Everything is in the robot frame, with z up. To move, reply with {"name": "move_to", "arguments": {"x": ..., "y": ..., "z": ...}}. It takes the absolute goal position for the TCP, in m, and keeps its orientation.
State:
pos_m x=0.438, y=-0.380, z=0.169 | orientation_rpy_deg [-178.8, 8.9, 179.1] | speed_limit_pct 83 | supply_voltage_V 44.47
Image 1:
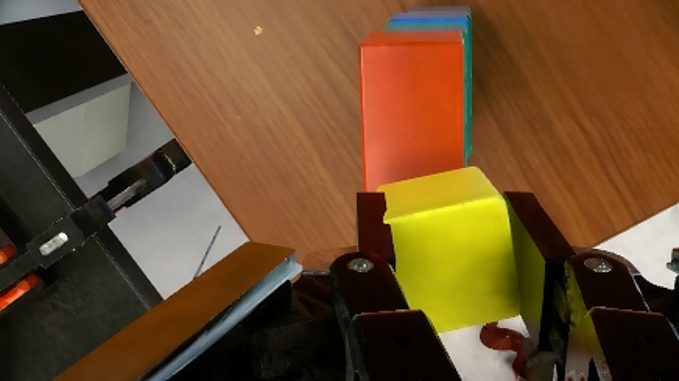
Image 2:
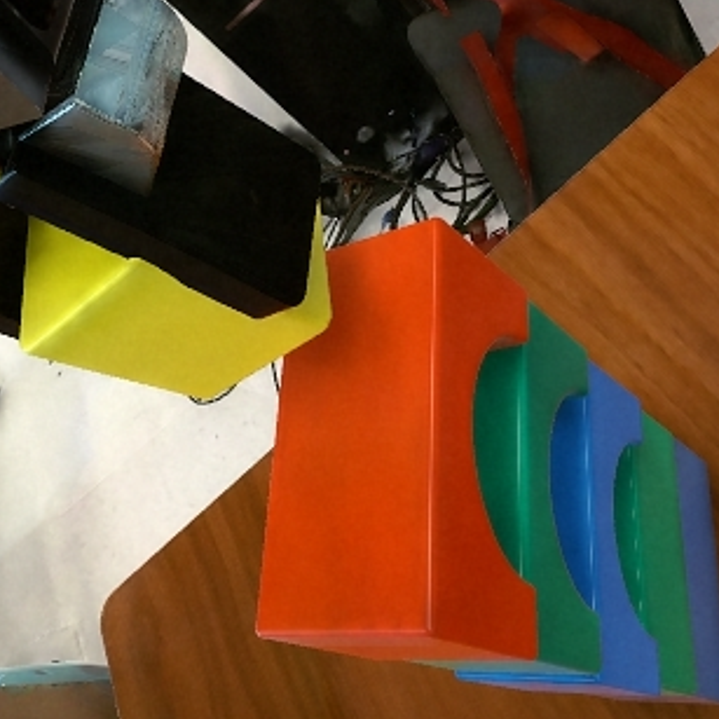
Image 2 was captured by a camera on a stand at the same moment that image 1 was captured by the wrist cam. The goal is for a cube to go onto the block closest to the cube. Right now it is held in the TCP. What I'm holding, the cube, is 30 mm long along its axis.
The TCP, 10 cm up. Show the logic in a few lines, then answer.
Now at x=0.438, y=-0.380, z=0.169
Move by x=0.000, y=0.000, z=0.100
x: 0.438 + 0.000 = 0.438
y: -0.380 + 0.000 = -0.380
z: 0.169 + 0.100 = 0.269
=> {"name": "move_to", "arguments": {"x": 0.438, "y": -0.380, "z": 0.269}}
